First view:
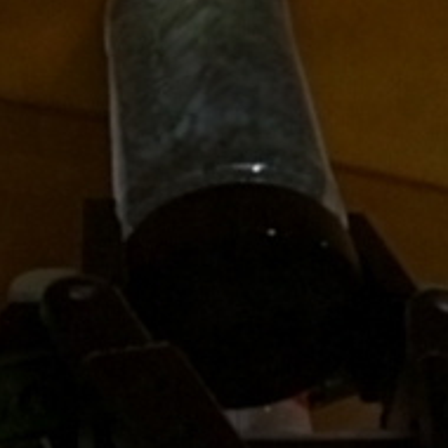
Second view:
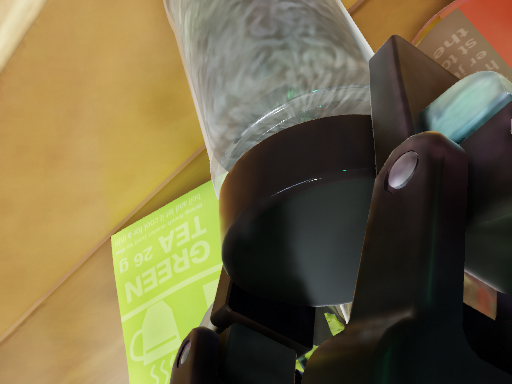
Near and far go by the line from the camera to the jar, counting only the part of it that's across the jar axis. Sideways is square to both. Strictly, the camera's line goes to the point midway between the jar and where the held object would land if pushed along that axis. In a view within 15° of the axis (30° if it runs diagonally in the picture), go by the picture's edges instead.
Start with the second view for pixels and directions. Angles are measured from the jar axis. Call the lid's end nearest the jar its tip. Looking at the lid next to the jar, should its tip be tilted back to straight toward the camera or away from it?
Its tip should be tilted back toward the camera.
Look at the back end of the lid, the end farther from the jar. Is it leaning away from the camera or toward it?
Toward it
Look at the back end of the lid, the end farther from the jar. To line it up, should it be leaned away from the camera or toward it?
Away
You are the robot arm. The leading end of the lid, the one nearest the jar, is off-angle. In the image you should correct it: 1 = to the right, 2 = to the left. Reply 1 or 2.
2
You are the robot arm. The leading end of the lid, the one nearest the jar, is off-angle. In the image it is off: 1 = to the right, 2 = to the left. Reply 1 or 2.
1
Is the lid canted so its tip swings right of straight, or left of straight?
Right
